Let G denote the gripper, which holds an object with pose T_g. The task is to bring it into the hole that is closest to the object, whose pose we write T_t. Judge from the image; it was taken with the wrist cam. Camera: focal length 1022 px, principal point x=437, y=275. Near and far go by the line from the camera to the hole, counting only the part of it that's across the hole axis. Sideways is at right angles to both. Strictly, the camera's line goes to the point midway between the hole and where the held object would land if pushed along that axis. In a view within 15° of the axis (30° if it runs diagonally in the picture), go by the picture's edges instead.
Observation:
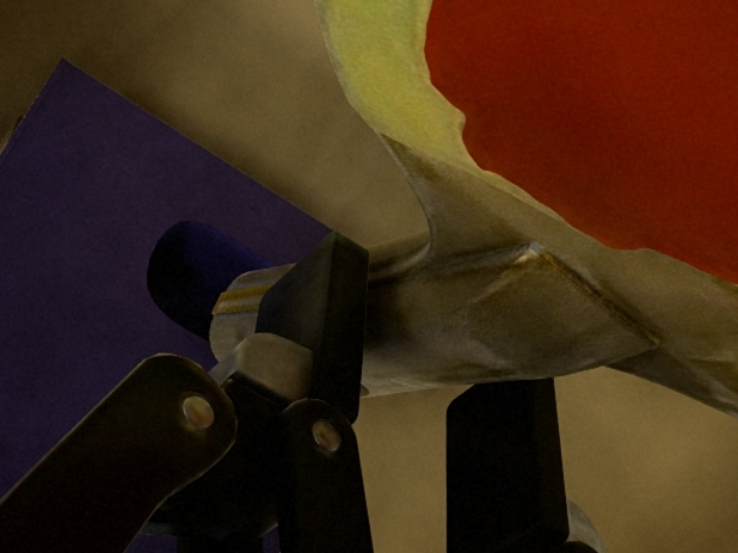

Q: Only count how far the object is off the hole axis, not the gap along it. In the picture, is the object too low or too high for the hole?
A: It's too low in the picture.

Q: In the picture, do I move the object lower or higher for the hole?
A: Move it higher in the picture.

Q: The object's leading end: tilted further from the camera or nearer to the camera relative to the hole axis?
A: Further

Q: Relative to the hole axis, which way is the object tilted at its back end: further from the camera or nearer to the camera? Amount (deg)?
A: 10.5 deg nearer

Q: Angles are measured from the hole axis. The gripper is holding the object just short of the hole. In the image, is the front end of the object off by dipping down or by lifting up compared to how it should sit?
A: up
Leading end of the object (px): x=277, y=341
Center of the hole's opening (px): x=222, y=288
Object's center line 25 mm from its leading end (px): x=336, y=332
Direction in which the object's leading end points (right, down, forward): [-0.60, 0.13, 0.79]
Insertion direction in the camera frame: [-0.60, 0.38, 0.70]
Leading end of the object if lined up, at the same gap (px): x=259, y=258
